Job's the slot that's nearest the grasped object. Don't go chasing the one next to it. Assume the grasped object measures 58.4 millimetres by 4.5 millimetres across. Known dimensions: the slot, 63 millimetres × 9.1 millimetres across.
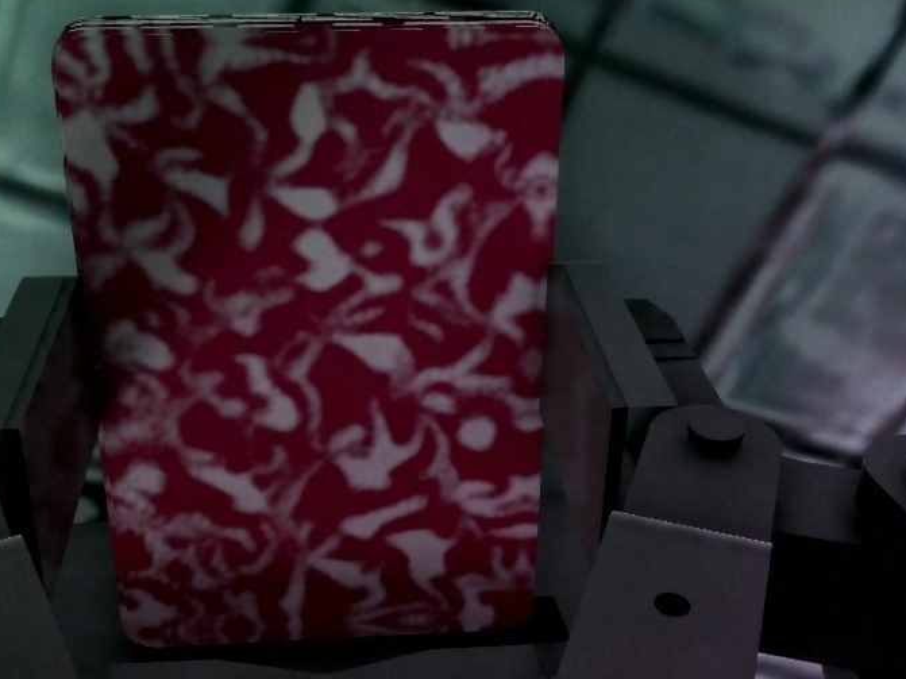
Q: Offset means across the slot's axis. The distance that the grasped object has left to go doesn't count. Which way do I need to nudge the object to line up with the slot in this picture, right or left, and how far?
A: Right, 3.2 mm

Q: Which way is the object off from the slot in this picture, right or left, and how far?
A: Left, 3.2 mm

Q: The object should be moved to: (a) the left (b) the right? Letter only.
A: b

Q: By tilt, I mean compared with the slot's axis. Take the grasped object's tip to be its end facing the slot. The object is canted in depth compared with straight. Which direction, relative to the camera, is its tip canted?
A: Toward the camera

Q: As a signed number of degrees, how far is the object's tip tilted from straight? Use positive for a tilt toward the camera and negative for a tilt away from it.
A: +4°
